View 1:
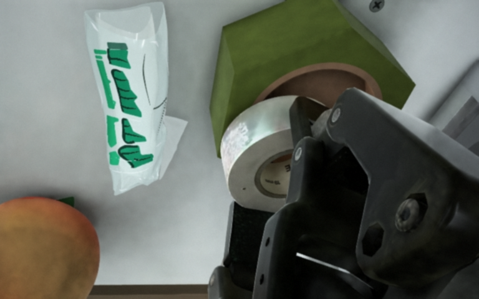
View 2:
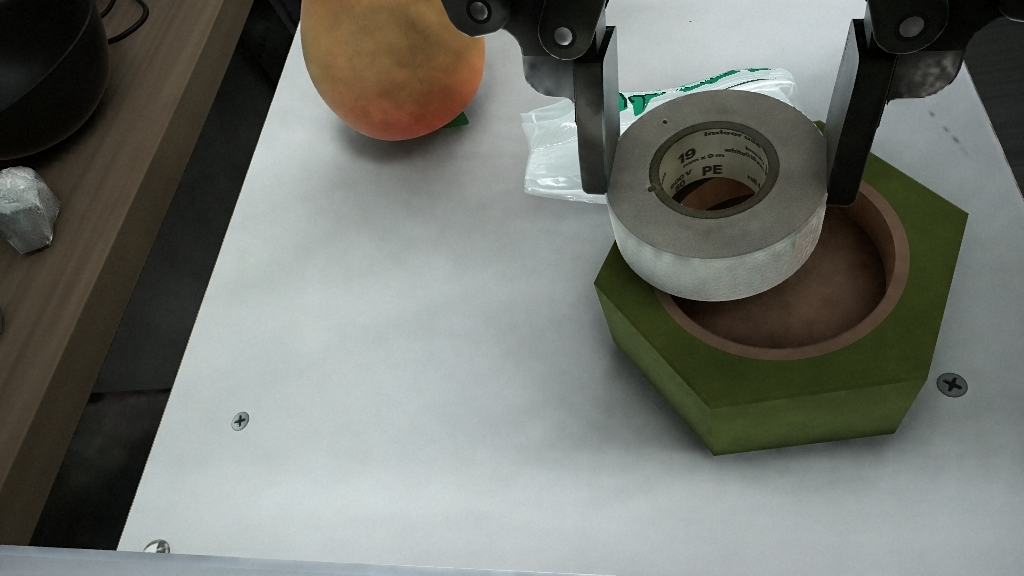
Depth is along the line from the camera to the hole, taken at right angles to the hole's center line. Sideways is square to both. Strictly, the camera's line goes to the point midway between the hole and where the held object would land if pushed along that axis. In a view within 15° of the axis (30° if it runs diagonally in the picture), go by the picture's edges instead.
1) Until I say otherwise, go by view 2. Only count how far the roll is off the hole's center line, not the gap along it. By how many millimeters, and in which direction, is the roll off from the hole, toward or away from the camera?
10.7 mm away from the camera
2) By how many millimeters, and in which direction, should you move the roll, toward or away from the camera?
10.7 mm toward the camera
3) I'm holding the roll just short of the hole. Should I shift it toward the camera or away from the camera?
I should shift it toward the camera.
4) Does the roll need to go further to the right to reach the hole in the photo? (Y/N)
Y
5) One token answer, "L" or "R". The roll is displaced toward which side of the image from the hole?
L
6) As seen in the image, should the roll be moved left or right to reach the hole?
Right
